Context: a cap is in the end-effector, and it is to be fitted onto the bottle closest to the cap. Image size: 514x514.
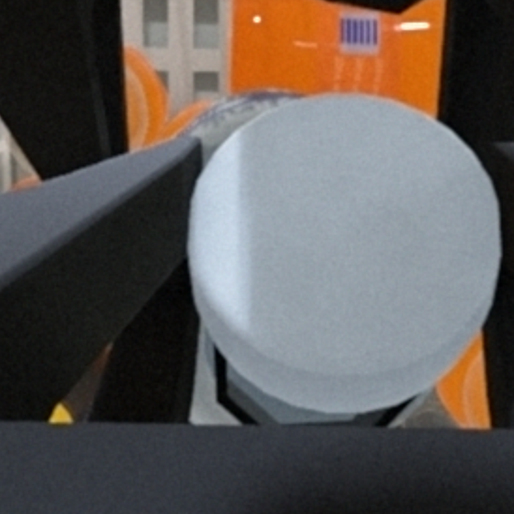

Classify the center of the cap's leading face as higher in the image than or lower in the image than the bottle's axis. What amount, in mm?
11 mm higher
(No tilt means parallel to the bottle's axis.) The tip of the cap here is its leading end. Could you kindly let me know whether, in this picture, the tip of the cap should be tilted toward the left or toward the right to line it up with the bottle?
The tip should be tilted toward the left.
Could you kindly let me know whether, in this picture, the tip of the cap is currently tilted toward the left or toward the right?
The tip is tilted toward the right.
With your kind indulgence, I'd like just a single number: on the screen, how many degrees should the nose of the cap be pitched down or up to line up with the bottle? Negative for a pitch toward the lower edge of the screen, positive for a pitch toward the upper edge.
+34°
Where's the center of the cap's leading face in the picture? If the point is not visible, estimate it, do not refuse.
[342, 274]
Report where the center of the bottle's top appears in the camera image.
[318, 354]
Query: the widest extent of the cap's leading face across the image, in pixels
293
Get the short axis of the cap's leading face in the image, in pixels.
266
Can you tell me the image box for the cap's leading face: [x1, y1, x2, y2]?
[196, 147, 488, 414]
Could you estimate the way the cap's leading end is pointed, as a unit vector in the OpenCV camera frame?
[-0.04, 0.43, 0.90]
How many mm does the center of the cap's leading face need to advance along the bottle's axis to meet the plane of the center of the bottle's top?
Unclear when looking along the axis: probably 2 to 16 mm. A side view would help.
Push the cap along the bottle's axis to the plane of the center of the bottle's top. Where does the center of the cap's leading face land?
[332, 258]
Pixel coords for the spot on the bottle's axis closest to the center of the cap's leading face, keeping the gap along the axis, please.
[327, 378]
